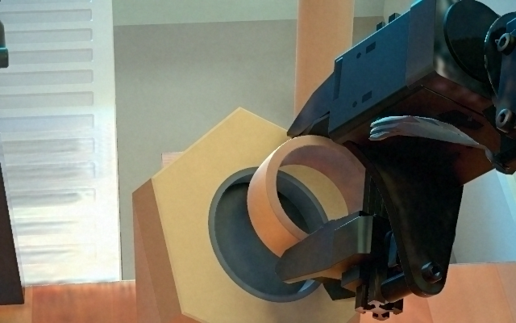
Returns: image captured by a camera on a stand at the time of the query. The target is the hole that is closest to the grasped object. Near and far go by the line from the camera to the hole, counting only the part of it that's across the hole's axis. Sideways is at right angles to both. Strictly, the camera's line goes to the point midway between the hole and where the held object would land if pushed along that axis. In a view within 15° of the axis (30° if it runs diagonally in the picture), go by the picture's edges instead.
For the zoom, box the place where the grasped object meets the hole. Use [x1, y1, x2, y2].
[200, 73, 450, 323]
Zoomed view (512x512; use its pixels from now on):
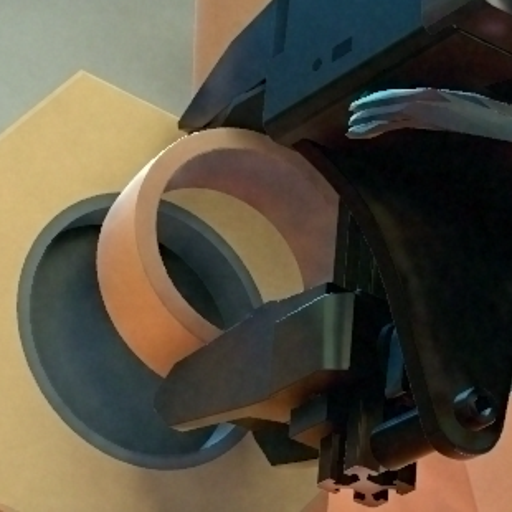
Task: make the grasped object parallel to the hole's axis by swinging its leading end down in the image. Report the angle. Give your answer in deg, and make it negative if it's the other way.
-5
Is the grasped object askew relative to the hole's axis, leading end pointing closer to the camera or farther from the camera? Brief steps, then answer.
If it were straight, the grasped object would be seen about 36° from end-on
It's seen about 35° from end-on
Its tail end leans 36 - 35 = 1° closer to the camera, so its leading end points farther from the camera
Answer: farther
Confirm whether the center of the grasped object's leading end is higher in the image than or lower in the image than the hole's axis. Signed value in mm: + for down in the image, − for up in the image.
-0.7
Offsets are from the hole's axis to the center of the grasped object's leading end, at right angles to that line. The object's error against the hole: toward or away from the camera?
Away
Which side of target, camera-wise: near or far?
Far.
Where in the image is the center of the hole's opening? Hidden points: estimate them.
x=147, y=329
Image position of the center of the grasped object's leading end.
x=212, y=282
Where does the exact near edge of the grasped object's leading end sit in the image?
x=122, y=340
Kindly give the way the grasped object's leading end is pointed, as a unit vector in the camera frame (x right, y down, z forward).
[-0.40, 0.41, 0.82]
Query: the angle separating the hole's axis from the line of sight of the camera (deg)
35°
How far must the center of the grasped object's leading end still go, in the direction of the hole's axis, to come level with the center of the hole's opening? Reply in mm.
9.5 mm
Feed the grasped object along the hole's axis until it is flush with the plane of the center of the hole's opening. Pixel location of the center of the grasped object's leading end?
x=182, y=301
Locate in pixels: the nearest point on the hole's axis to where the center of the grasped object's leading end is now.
x=176, y=310
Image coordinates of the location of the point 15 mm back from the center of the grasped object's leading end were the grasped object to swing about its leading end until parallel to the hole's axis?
x=260, y=251
